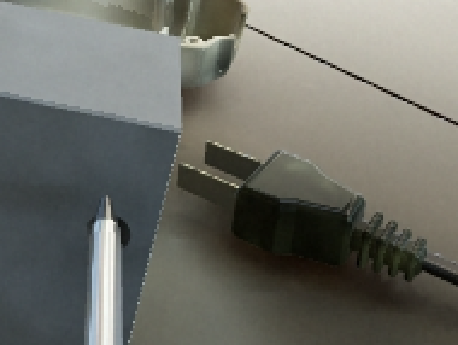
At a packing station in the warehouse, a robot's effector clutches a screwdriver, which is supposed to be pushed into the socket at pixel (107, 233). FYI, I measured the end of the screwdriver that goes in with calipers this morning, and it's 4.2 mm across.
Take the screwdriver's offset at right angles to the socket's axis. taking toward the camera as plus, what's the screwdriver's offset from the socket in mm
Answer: +8.0 mm
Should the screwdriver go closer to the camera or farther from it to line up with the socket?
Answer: Farther
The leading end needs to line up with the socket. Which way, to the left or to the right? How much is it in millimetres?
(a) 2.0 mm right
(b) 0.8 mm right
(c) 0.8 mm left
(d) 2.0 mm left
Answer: b
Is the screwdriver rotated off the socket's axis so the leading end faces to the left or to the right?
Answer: left
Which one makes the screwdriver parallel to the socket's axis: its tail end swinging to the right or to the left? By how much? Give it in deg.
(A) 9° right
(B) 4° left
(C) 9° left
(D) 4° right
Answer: B
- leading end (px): [105, 198]
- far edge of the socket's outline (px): [105, 253]
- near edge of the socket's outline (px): [109, 214]
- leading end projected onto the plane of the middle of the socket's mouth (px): [107, 188]
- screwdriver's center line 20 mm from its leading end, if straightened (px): [93, 297]
